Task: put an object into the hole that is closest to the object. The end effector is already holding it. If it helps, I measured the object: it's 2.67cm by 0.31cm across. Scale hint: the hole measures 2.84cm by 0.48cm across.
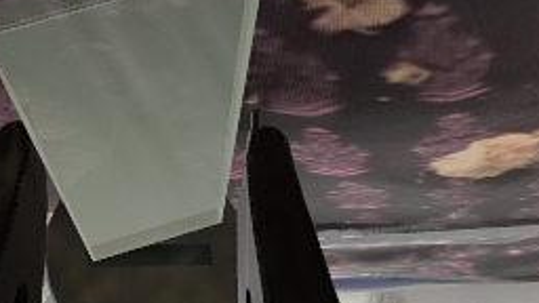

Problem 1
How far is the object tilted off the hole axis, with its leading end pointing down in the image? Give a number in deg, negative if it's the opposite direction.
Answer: -2
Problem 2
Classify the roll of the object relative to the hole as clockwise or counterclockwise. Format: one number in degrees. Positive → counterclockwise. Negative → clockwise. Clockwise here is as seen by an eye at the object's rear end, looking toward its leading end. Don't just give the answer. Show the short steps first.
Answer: Across its leading end, its midline runs from [91, 254] to [219, 215]
Matched to the hole, that would run from [89, 239] to [222, 229]
So it's rolled about 13° counterclockwise
So: 13
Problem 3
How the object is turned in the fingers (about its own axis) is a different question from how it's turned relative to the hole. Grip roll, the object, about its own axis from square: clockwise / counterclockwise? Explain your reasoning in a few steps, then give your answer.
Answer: Across its leading end, its midline runs from [91, 254] to [219, 215]
Square in the fingers, that would run from [89, 234] to [222, 234]
So it's rolled about 17° counterclockwise
So: counterclockwise
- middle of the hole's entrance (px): [150, 255]
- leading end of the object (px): [155, 234]
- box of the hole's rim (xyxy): [87, 243, 213, 267]
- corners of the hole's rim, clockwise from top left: [87, 245], [211, 243], [213, 265], [87, 267]
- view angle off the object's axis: 12°
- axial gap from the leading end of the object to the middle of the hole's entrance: 19.6 mm
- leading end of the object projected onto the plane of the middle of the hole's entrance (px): [135, 256]
